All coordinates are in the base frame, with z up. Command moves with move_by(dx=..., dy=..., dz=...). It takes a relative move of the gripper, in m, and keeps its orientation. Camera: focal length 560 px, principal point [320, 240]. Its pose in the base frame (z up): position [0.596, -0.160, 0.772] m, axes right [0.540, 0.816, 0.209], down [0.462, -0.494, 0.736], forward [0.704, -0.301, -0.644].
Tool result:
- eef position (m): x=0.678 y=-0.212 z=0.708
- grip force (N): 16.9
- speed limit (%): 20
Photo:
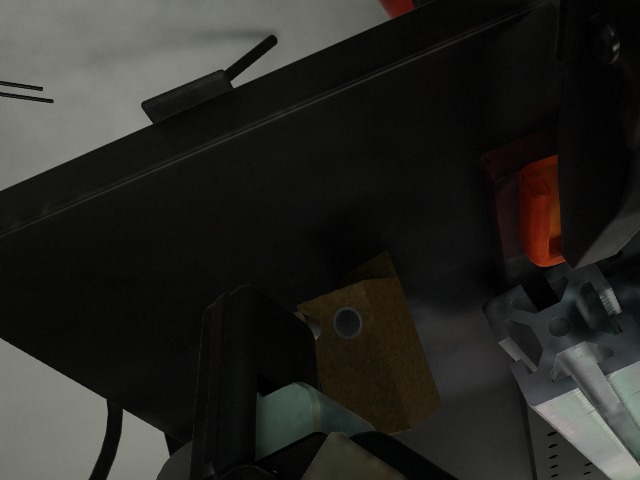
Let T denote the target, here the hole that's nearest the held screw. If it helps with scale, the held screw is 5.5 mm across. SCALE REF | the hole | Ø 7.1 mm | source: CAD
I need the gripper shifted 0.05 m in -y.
move_by(dx=0.000, dy=-0.050, dz=0.000)
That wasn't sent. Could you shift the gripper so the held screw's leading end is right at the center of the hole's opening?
move_by(dx=0.019, dy=0.001, dz=-0.009)
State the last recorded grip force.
16.9 N
